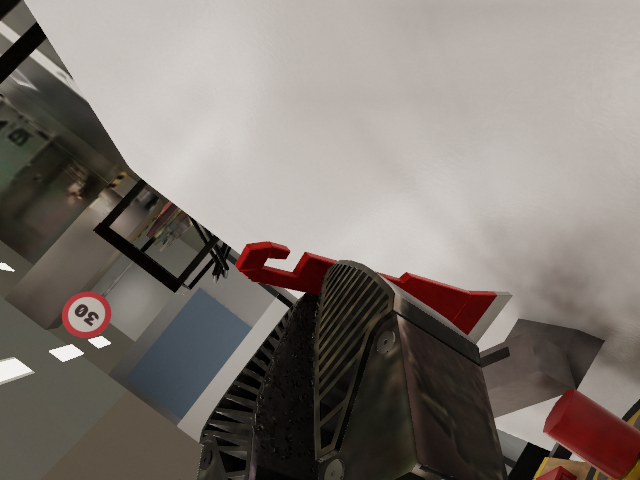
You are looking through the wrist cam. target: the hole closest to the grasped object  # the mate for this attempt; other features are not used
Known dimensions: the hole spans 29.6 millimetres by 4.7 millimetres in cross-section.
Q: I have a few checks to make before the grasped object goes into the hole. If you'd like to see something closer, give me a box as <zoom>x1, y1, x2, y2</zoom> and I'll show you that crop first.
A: <zoom>300, 210, 550, 460</zoom>
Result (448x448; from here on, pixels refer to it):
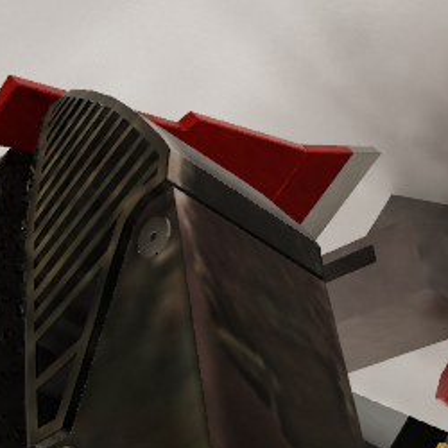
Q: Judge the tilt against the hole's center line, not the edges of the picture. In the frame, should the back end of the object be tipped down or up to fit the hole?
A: up
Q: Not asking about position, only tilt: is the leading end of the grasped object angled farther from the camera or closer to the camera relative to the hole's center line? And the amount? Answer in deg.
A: 15.6° farther
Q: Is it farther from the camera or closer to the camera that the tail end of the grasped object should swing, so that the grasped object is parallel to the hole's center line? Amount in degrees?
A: 15.6° farther
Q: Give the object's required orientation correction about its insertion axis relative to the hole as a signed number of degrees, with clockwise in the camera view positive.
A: 29.3°
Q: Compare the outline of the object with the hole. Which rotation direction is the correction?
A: Clockwise
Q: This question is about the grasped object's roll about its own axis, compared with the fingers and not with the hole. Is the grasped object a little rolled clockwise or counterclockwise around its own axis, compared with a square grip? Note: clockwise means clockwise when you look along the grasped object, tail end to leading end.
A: Counterclockwise
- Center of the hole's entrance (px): (324, 274)
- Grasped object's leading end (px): (344, 194)
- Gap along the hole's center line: 2.7 mm
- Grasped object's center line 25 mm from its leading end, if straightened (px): (278, 157)
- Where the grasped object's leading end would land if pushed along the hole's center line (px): (350, 198)
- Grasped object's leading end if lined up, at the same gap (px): (317, 270)
